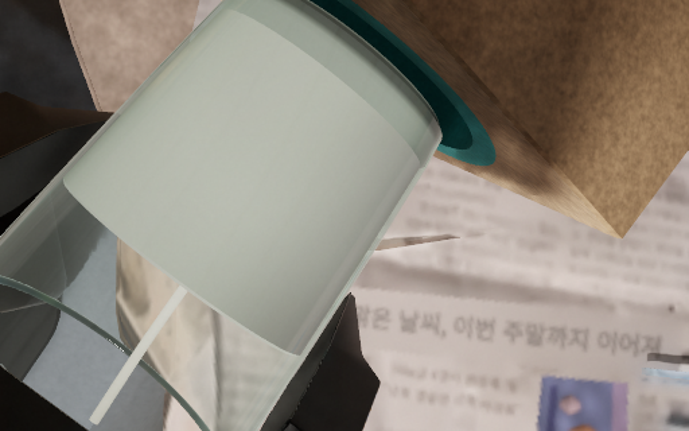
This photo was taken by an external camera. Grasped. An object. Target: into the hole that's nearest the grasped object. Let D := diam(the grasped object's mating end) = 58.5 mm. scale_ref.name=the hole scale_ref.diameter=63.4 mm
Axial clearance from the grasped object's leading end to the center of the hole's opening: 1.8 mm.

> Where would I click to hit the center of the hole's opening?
(352, 57)
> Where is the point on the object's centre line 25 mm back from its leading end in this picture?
(273, 152)
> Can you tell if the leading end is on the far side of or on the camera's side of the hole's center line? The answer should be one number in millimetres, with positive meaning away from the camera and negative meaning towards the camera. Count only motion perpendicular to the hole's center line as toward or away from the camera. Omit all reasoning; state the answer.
-2.6
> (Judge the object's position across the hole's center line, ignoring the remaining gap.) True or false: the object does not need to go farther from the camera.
False
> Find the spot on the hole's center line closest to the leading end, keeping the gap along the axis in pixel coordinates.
(347, 64)
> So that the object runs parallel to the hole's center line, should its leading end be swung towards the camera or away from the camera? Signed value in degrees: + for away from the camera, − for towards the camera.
0
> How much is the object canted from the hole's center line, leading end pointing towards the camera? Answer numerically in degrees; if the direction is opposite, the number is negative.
0
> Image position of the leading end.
(345, 59)
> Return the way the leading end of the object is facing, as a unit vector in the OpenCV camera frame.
[0.61, -0.79, 0.06]
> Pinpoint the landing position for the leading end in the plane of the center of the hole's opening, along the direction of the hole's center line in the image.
(350, 53)
